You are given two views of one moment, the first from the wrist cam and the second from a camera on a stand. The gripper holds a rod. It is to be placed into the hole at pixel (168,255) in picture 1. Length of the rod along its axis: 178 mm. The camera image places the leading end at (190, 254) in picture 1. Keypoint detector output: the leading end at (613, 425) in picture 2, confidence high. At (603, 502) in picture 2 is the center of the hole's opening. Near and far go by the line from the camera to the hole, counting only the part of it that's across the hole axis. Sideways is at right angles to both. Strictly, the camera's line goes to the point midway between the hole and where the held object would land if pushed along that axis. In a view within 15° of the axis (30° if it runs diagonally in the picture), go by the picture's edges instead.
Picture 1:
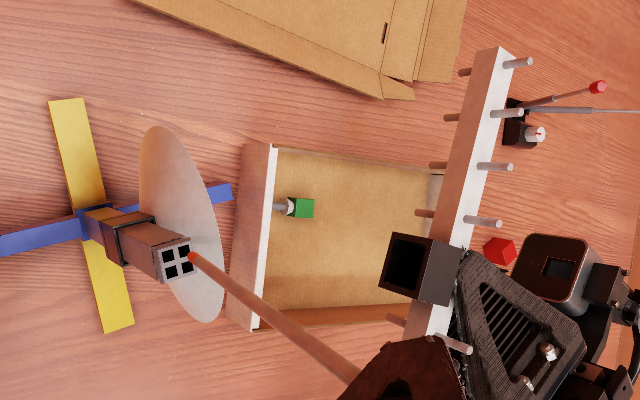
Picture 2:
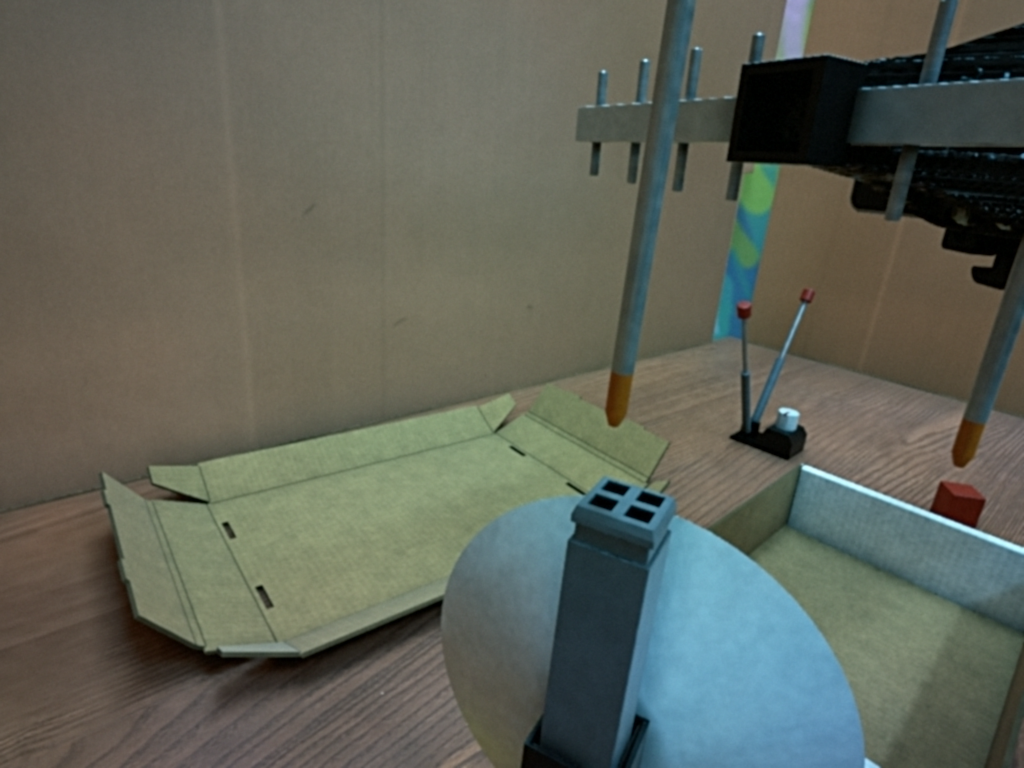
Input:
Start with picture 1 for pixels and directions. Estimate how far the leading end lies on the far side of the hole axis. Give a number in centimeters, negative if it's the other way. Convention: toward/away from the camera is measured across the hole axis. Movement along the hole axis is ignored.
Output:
0.30
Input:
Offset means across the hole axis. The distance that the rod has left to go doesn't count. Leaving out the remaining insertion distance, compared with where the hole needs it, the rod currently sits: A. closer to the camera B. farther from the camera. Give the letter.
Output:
B
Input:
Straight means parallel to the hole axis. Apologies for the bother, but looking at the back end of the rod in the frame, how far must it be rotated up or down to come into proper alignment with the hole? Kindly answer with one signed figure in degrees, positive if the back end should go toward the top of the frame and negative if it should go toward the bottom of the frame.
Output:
+3°
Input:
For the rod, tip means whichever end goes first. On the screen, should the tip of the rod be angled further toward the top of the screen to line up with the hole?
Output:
No
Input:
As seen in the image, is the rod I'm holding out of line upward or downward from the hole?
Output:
upward
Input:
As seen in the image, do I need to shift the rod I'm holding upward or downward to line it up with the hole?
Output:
downward
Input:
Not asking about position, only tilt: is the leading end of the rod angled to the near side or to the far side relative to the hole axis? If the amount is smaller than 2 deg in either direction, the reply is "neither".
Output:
neither
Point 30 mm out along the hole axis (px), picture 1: (187, 267)
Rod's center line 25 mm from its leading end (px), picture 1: (206, 266)
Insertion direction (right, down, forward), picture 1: [-0.56, -0.09, 0.83]
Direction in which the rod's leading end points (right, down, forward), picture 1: [-0.51, -0.13, 0.85]
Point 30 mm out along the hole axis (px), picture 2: (620, 382)
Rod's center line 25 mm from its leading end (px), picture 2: (629, 324)
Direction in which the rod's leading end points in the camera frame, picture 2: [-0.07, 0.91, 0.40]
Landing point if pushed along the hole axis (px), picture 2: (604, 489)
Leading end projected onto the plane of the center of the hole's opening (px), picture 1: (178, 248)
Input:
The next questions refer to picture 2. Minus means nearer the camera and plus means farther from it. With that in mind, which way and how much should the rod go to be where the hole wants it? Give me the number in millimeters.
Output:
-6.5 mm
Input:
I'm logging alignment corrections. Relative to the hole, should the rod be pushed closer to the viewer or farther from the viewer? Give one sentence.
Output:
It should be pushed closer to the viewer.
